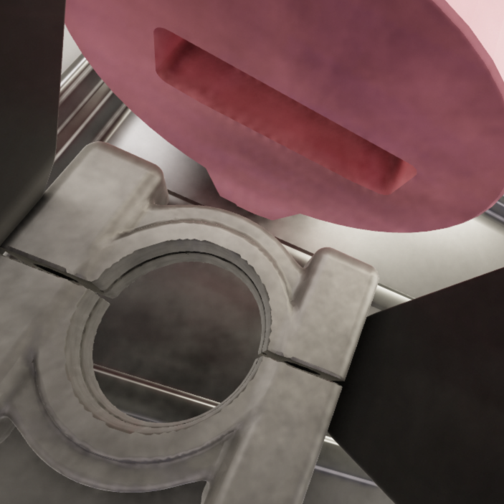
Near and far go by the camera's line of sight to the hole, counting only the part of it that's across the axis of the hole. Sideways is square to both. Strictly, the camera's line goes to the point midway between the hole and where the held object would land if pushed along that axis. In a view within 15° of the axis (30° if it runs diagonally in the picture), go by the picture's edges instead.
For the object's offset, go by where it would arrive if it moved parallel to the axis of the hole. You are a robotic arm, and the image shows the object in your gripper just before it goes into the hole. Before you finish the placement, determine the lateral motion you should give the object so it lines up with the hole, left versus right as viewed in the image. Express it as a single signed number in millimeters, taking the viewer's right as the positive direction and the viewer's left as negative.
-1.1 mm
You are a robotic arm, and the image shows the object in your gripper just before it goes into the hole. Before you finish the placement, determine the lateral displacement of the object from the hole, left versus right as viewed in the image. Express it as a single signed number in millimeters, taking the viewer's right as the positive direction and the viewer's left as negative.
+1.1 mm
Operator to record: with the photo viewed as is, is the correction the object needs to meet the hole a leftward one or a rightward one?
Leftward
